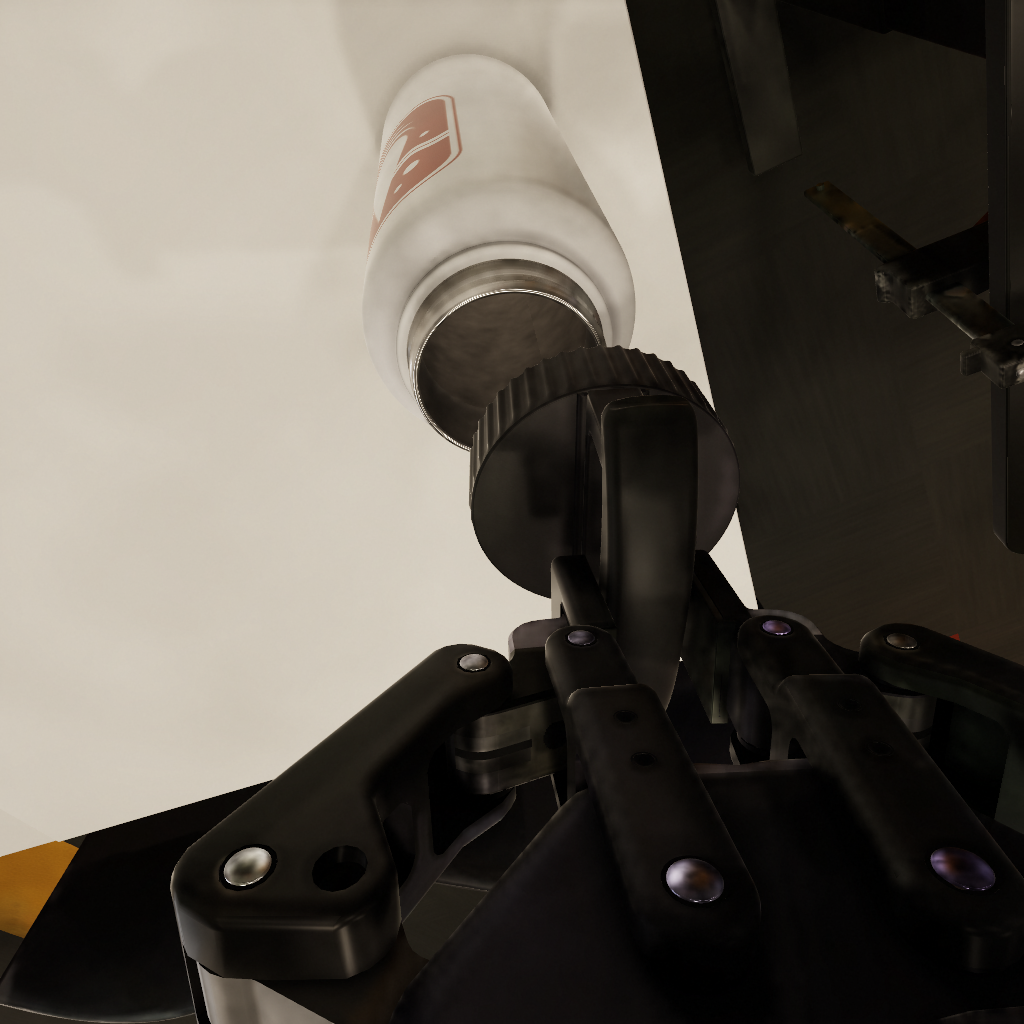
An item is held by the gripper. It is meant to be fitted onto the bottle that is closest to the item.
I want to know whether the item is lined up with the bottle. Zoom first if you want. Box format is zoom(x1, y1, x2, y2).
zoom(360, 150, 960, 750)
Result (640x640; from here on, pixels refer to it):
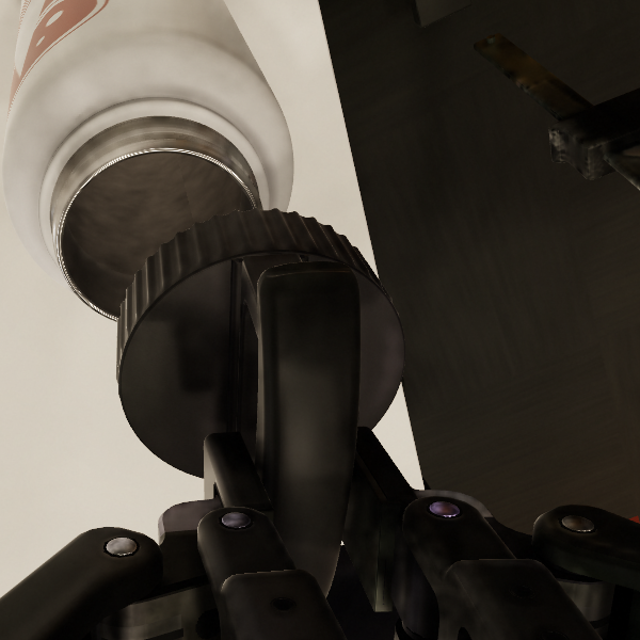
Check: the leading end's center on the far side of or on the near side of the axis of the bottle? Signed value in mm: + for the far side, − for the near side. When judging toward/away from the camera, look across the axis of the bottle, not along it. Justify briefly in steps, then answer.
Leading end at (248, 329), bottle at (160, 245)
Gap along the axis ≈ 27.6 mm
Pushed straight on, it lands at (231, 271)
Its miss has a component of 41.6 px to the far side
Scale that way ≈ 3.04 px/mm
Offset = 41.6 / 3.04 = 13.7 mm
So: 13.7
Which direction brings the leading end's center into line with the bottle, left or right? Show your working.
Leading end at (248, 329), bottle at (160, 245)
Gap along the axis ≈ 27.6 mm
Pushed straight on, it lands at (231, 271)
Its miss has a component of 63.0 px right
Scale that way ≈ 3.58 px/mm
Offset = 63.0 / 3.58 = 17.6 mm
So: left
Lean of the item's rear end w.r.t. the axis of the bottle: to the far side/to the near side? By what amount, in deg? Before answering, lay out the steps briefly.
If it were straight, the item would be seen about 38° from end-on
It's seen about 35° from end-on
Its rear end leans 38 - 35 = 3° to the near side, so its leading end points to the far side
So: near side, 3 degrees
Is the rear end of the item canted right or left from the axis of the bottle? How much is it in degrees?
0 degrees
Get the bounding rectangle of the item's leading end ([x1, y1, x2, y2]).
[117, 207, 377, 428]
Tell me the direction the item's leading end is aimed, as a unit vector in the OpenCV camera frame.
[-0.07, -0.60, 0.79]
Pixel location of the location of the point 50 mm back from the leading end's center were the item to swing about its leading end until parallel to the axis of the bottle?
(288, 469)
